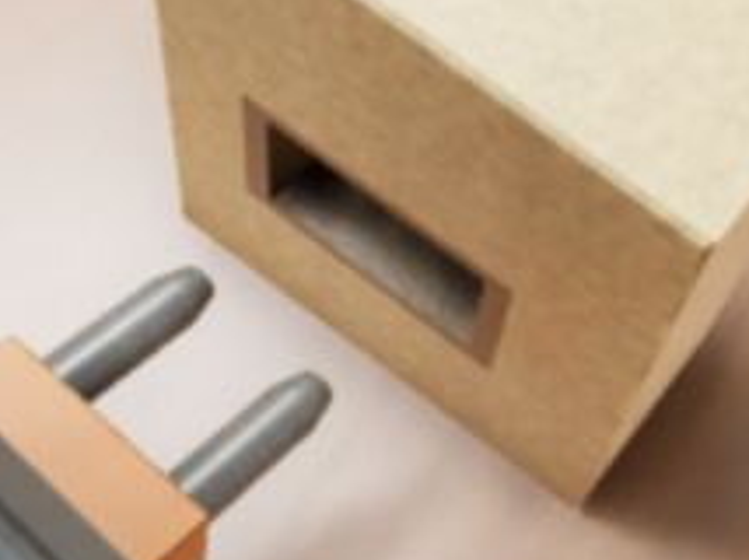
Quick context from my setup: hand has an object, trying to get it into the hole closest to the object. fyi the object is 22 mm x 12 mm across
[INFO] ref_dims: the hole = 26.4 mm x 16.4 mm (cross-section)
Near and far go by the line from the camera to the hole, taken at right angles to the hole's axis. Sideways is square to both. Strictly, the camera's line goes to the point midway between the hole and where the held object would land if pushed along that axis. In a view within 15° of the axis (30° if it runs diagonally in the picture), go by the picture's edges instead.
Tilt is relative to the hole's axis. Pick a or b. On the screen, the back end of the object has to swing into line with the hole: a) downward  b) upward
a

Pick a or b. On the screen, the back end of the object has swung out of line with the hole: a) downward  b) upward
b

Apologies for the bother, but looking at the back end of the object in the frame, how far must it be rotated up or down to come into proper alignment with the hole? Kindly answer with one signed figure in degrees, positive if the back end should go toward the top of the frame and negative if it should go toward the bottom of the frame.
-5°

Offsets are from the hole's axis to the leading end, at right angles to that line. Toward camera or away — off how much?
5.5 mm toward the camera.

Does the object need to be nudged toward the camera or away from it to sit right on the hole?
Away from it

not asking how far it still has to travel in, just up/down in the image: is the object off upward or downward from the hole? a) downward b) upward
b
